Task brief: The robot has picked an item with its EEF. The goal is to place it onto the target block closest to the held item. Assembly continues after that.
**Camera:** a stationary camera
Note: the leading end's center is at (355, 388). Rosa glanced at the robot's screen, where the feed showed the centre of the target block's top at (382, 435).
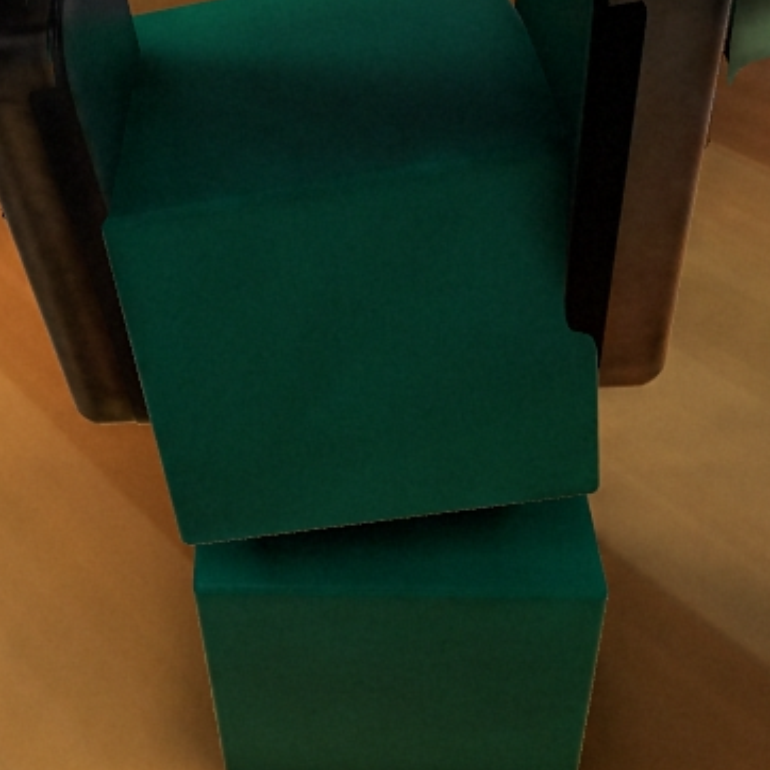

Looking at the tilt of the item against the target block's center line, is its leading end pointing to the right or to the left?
Right

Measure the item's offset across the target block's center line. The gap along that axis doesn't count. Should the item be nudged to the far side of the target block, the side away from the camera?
No

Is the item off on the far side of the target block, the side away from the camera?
Yes

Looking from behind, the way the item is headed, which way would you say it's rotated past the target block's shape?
Counterclockwise.

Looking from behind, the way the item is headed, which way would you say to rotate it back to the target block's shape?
Clockwise.

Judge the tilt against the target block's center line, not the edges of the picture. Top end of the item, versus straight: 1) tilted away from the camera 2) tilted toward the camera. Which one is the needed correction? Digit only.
2

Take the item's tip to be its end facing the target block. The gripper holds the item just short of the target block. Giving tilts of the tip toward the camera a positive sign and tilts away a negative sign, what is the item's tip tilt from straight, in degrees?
+6°

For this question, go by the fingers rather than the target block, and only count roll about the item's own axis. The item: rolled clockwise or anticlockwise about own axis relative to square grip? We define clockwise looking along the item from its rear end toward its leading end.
Anticlockwise

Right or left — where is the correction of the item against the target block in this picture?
Right

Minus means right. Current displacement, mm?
2 mm

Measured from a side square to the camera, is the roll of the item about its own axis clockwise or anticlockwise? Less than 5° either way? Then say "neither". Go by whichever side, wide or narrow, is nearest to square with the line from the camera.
neither
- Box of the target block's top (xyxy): [190, 302, 610, 598]
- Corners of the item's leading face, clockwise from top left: (168, 306), (499, 253), (602, 497), (182, 551)
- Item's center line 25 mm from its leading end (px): (316, 120)
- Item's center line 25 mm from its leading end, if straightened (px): (347, 141)
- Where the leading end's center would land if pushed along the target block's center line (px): (356, 420)
